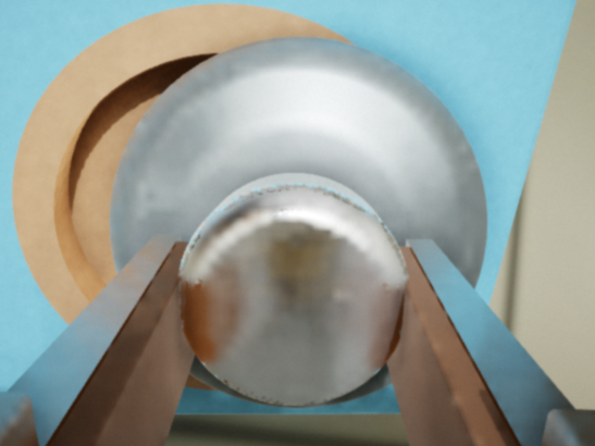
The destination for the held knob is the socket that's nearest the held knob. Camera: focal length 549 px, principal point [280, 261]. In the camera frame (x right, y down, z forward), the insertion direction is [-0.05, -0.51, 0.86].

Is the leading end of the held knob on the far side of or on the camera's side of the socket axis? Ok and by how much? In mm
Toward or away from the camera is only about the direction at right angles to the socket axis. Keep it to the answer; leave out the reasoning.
camera's side, 3.9 mm
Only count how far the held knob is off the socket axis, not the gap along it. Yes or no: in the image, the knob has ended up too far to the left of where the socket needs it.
No
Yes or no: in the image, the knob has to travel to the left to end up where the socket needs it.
Yes
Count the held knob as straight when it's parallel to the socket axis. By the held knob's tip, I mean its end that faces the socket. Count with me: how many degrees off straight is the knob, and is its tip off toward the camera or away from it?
16 degrees, away from the camera.
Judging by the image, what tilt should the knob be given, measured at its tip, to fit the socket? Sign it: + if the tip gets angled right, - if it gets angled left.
-5°
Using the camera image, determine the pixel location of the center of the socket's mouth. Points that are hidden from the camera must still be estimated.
[232, 234]
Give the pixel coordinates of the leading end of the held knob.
[295, 237]
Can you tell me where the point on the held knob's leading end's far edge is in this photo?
[296, 404]
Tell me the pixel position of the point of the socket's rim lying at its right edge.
[403, 227]
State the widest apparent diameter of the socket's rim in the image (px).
351 px
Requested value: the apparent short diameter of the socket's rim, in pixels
312 px
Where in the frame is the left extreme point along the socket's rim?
[58, 242]
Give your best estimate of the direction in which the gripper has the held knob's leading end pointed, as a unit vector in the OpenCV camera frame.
[0.04, -0.26, 0.97]
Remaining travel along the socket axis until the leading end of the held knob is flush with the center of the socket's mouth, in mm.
9.5 mm
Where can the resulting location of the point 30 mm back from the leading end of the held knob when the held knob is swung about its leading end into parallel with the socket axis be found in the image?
[311, 336]
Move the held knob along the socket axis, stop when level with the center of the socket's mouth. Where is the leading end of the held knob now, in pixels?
[292, 215]
